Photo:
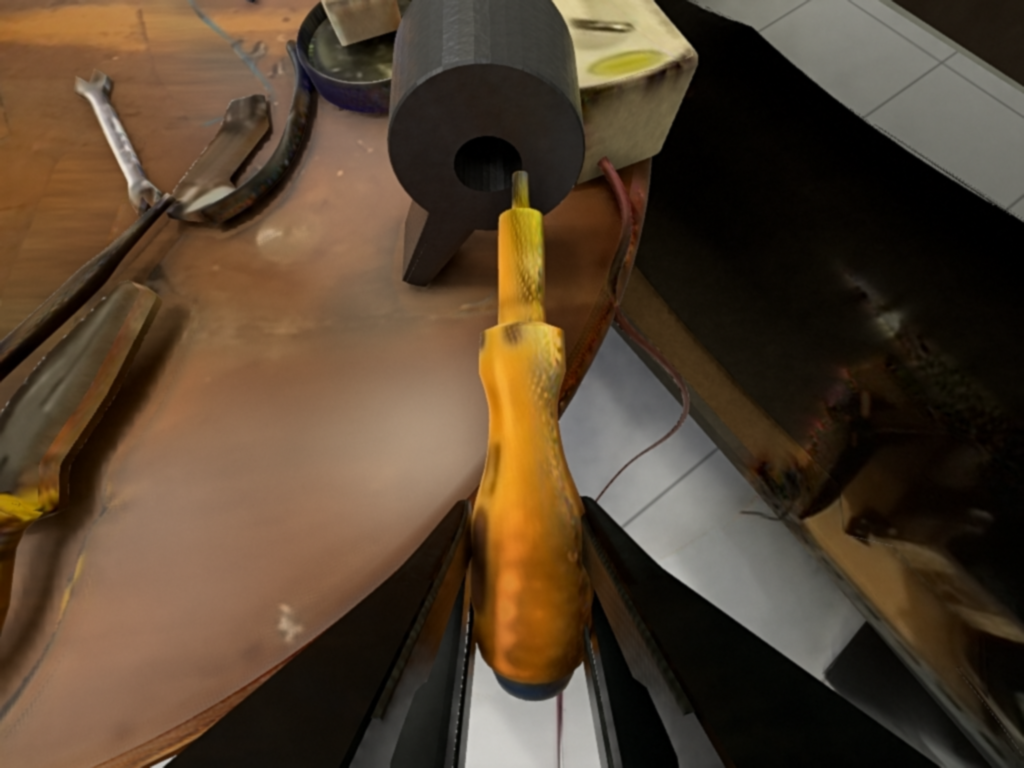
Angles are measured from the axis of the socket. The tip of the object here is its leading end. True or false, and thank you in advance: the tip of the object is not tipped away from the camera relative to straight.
True
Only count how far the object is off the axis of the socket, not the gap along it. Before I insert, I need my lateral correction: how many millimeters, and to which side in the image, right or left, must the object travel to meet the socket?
8.1 mm, left
